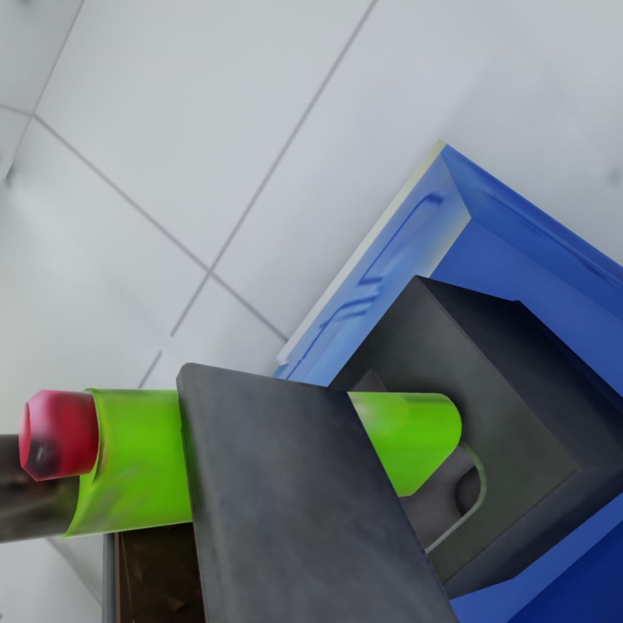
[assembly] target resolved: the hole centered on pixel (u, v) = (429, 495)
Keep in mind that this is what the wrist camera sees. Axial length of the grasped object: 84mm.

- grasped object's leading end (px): x=422, y=443
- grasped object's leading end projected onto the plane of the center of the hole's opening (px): x=427, y=442
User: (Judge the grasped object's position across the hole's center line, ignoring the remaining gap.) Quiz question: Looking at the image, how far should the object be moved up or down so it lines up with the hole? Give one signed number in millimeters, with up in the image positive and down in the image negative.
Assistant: -10.7 mm
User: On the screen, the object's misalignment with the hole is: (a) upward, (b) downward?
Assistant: (a) upward
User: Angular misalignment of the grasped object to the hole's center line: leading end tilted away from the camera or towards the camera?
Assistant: towards
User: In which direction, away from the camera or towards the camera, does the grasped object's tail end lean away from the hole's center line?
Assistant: away
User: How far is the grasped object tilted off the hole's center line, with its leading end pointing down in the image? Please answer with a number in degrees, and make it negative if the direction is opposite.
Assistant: -0.5
